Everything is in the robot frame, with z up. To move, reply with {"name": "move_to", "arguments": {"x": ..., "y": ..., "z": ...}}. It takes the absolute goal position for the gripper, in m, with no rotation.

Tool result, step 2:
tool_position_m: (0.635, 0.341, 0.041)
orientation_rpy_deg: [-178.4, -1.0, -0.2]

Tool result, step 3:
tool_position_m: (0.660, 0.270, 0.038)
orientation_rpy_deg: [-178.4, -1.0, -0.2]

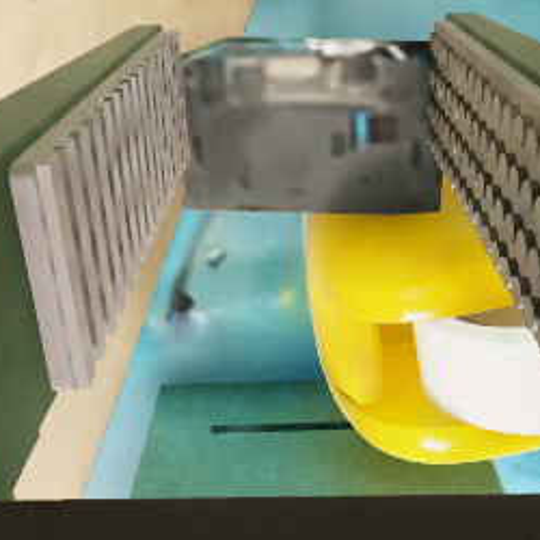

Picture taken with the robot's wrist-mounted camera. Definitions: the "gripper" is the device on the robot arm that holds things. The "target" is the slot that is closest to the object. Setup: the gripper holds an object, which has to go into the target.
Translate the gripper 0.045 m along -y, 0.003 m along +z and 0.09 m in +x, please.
{"name": "move_to", "arguments": {"x": 0.750, "y": 0.225, "z": 0.041}}
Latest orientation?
[-178.4, -1.0, -0.2]
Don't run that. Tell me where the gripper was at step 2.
(0.635, 0.341, 0.041)
